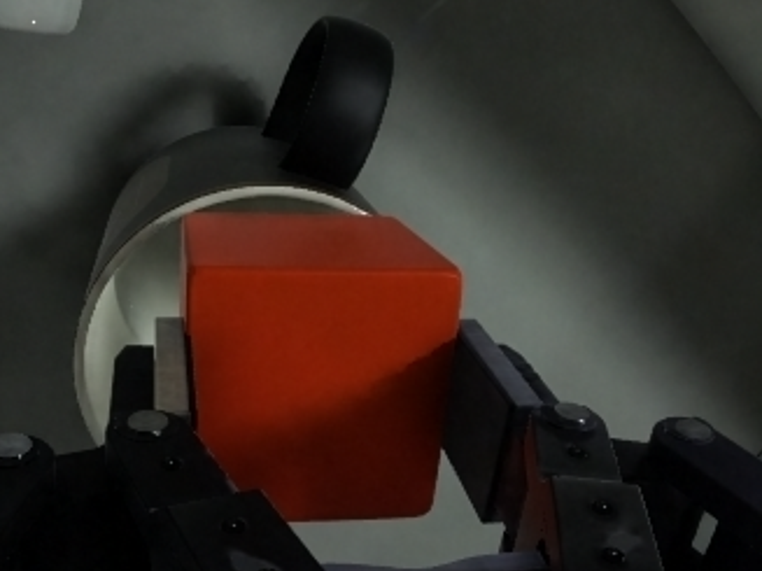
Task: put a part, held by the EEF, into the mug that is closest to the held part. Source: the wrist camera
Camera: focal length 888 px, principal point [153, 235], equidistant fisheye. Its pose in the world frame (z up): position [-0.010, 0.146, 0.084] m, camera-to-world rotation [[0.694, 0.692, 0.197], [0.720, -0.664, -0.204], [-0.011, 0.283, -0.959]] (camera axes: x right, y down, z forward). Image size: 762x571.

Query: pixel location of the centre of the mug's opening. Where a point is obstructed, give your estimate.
[262, 370]
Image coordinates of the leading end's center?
[284, 319]
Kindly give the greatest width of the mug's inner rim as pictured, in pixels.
354
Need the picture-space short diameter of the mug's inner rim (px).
317
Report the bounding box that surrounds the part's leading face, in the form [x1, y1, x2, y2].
[176, 210, 395, 418]
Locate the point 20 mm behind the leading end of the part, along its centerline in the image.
[297, 348]
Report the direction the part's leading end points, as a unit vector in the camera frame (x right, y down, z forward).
[0.00, -0.22, 0.98]
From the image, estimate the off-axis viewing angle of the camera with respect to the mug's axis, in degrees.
26
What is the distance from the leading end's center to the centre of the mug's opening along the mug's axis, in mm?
3.2
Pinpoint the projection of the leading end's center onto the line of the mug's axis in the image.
[263, 376]
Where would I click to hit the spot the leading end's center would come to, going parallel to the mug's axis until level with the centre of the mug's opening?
[282, 314]
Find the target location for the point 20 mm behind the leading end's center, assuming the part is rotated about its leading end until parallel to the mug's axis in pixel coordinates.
[296, 355]
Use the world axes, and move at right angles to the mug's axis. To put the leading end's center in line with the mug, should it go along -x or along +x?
+x
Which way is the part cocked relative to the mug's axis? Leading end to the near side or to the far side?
Far side
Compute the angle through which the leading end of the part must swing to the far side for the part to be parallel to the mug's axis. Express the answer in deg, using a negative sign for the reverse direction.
-4
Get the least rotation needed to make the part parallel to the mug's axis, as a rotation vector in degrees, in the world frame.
[3, 3, 0]
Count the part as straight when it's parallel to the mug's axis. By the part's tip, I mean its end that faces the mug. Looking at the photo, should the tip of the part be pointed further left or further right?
It should be pointed further right.
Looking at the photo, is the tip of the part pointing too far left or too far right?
It's pointing too far left.
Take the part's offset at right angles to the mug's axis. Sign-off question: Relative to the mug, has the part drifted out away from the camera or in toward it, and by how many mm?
In toward the camera, 12.6 mm
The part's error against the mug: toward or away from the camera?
Toward
